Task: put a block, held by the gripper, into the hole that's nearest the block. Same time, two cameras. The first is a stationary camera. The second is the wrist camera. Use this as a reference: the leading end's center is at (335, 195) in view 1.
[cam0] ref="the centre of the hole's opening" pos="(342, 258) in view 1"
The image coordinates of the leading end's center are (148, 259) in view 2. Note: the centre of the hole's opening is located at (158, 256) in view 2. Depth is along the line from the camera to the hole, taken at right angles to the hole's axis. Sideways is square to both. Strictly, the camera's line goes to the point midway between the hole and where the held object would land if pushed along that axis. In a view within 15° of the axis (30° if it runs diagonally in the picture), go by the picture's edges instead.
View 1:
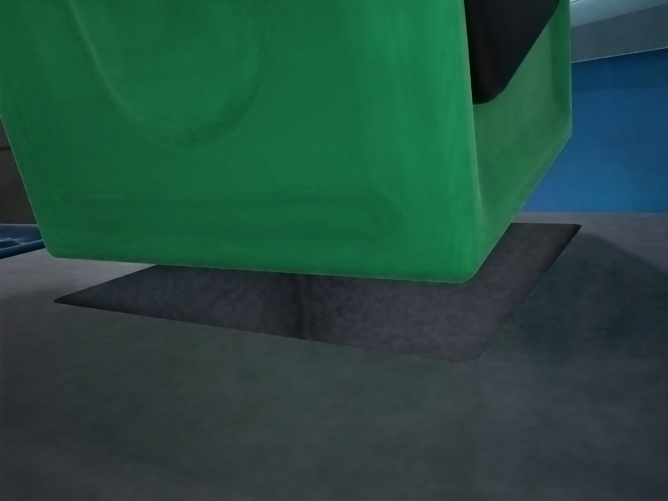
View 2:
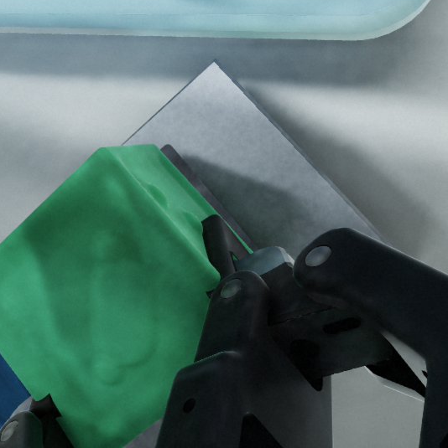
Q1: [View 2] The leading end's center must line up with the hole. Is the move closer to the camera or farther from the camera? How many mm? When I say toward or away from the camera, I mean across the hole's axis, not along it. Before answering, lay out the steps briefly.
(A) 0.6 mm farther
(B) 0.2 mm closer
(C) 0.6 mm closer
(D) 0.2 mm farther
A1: View 2: leading end at (148, 259), hole at (158, 256)
View 1: leading end at (335, 195), hole at (342, 258)
Let g be the gap along the axis, d the offset away from view 2's camera, and s the offset downward in view 2
s ≈ -0.2 mm
In view 2 it looks 3.4 mm out along the axis: 0.32 g + 0.95 d = 3.4
In view 1 it looks 8.8 mm out along the axis: 0.97 g + 0.19 d - 0.15 s = 8.8
Solving: g = 8.9 mm, d = 0.6 mm
Answer: C

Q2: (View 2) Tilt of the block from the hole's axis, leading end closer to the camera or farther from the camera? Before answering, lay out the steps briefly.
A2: Leading end at (148, 259)
50 mm back along its center line: (99, 307)
If it were straight, that would be at (81, 282)
The difference has a component of 8.6 px closer to the camera
At about 3.82 px/mm, that's 8.6 / 3.82 = 2.3 mm
Its rear end leans asin(2.3 / 50) = 3° that way, so its leading end points farther from the camera
Answer: Farther

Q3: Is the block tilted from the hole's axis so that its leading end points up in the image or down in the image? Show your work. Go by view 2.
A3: Leading end at (148, 259)
50 mm back along its center line: (99, 307)
If it were straight, that would be at (81, 282)
The difference has a component of 29.2 px down in the image
At about 4.39 px/mm, that's 29.2 / 4.39 = 6.7 mm
Its rear end leans asin(6.7 / 50) = 8° that way, so its leading end points up in the image
Answer: Up

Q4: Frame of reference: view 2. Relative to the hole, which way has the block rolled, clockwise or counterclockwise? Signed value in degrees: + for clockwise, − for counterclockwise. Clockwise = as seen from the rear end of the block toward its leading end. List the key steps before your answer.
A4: Across its leading end, its midline runs from (94, 196) to (206, 327)
Matched to the hole, that would run from (95, 195) to (204, 328)
So it's rolled about 1° counterclockwise
Answer: -1
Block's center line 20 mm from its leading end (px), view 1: (310, 44)
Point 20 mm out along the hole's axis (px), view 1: (330, 113)
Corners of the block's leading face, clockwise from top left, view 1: (44, 262), (281, 157), (574, 140), (473, 292)
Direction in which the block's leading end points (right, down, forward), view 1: [0.16, 0.93, 0.34]
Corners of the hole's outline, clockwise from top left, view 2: (56, 242), (168, 141), (279, 274), (148, 376)
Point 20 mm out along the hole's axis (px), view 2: (138, 263)
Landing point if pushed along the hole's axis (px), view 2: (156, 257)
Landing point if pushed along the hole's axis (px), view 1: (340, 258)

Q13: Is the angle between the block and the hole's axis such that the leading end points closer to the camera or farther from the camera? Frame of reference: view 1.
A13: Farther

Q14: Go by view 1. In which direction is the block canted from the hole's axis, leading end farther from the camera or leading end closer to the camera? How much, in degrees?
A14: Farther, 7 degrees
